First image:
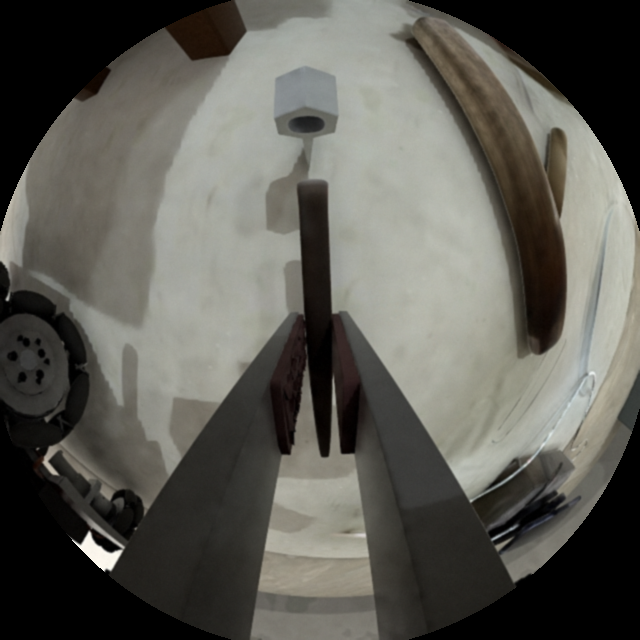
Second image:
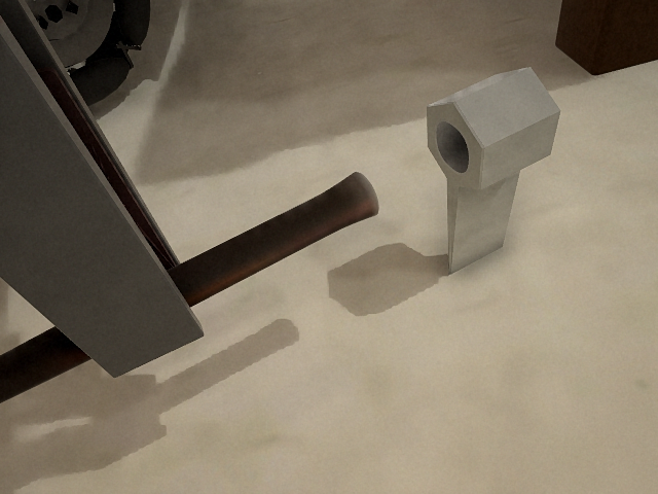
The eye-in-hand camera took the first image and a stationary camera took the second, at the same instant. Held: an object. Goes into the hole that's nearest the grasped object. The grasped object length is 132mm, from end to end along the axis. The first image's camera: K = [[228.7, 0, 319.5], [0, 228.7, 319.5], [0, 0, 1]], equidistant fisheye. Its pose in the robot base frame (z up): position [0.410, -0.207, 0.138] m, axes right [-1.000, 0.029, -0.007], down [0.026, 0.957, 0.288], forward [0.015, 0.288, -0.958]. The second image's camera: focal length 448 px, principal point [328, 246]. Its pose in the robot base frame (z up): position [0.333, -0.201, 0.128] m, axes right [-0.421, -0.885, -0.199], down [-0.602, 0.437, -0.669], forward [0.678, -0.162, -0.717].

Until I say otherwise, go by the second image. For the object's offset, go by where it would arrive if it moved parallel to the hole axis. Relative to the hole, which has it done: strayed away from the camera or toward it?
toward

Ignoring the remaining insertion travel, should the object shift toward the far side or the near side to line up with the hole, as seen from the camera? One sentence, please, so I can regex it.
It should shift toward the far side.

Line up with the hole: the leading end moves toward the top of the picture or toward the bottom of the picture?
up
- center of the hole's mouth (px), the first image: [306, 125]
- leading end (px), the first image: [312, 181]
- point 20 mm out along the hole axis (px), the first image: [307, 169]
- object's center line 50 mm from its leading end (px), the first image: [318, 315]
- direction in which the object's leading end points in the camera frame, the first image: [-0.04, -0.95, -0.31]
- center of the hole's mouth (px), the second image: [451, 147]
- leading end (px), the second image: [370, 191]
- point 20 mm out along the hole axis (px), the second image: [385, 179]
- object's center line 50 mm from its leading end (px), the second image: [182, 286]
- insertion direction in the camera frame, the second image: [0.88, -0.44, 0.16]
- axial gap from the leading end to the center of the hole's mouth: 2.5 cm
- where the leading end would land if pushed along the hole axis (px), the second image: [455, 150]
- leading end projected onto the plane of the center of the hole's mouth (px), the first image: [310, 124]
